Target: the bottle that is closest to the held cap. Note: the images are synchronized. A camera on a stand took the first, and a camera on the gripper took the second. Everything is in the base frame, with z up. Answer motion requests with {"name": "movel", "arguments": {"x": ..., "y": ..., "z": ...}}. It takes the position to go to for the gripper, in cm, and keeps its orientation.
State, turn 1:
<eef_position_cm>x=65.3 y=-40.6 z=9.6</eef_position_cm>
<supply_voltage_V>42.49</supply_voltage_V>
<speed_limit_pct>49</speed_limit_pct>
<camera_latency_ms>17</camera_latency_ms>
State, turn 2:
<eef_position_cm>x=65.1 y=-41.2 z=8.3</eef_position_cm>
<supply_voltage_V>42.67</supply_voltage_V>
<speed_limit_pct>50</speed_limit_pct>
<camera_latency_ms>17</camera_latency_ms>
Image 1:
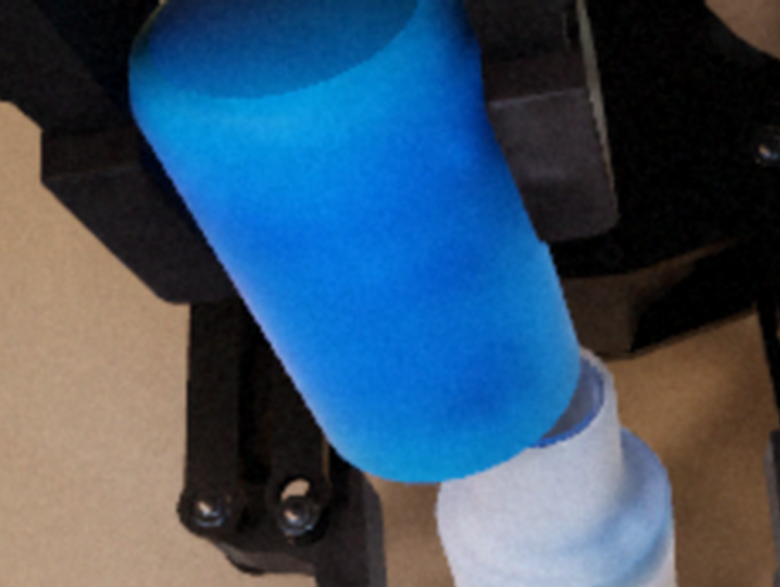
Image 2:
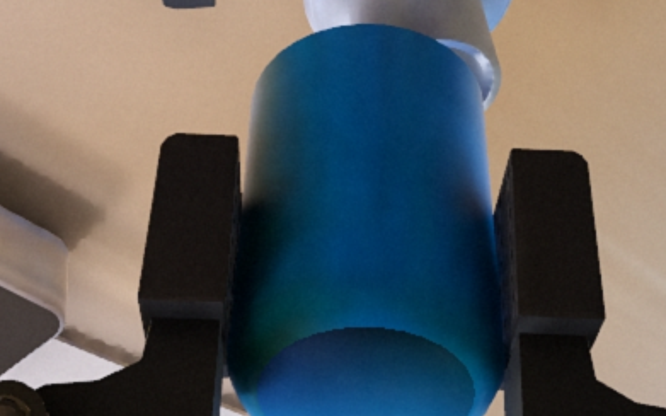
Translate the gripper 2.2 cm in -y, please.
{"name": "movel", "arguments": {"x": 65.1, "y": -43.4, "z": 8.3}}
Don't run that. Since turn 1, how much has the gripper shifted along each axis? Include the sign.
x=-0.2 y=-0.6 z=-1.3
